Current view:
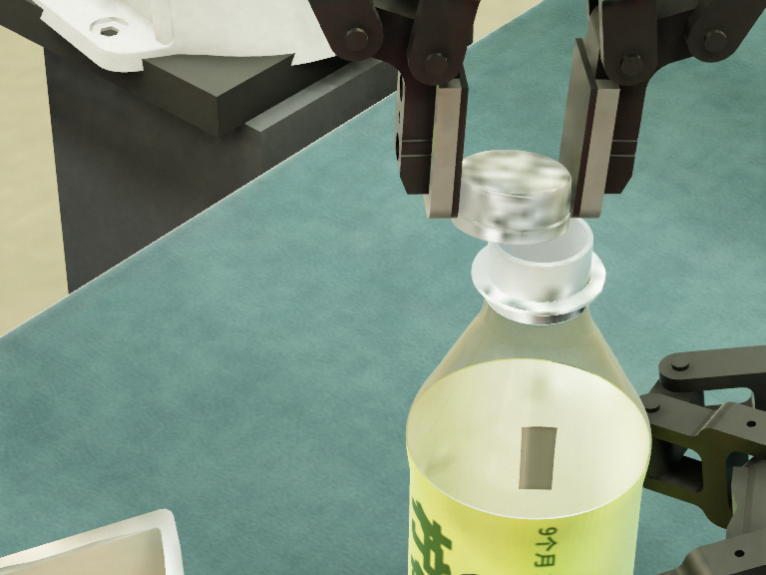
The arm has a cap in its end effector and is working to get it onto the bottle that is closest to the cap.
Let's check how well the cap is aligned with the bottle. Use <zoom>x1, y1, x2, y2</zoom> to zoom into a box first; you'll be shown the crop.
<zoom>340, 50, 660, 370</zoom>
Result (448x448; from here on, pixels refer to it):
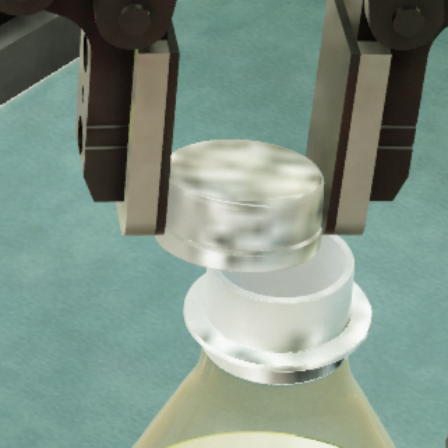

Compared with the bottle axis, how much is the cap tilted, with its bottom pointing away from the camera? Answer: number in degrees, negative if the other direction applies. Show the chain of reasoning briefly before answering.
If it were straight, the cap would be seen about 55° from end-on
It's seen about 65° from end-on
Its upper end leans 65 - 55 = 10° farther from the camera, so its bottom points closer to the camera
Answer: -10

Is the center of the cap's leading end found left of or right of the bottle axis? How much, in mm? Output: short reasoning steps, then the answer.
Bottom at (237, 237), bottle at (280, 257)
Gap along the axis ≈ 4.8 mm
Pushed straight on, it lands at (236, 260)
Its miss has a component of 44.3 px left
Scale that way ≈ 5.95 px/mm
Offset = 44.3 / 5.95 = 7.4 mm
Answer: 7.4 mm left

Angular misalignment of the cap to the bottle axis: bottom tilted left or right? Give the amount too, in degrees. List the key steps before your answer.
Bottom at (237, 237)
10 mm back along its center line: (241, 182)
If it were straight, that would be at (239, 187)
The difference has a component of 2.3 px right
At about 6.04 px/mm, that's 2.3 / 6.04 = 0.4 mm
Its upper end leans asin(0.4 / 10) = 2° that way, so its bottom points left
Answer: 2° left

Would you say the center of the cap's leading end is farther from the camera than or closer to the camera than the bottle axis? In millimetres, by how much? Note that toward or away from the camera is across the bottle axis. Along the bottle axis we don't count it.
1.3 mm closer

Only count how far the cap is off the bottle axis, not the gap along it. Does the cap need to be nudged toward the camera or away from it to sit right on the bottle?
Away from it
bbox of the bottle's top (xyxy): [207, 216, 354, 301]
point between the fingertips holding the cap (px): (238, 174)
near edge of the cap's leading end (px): (235, 272)
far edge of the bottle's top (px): (282, 215)
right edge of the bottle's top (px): (355, 261)
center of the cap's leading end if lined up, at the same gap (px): (282, 234)
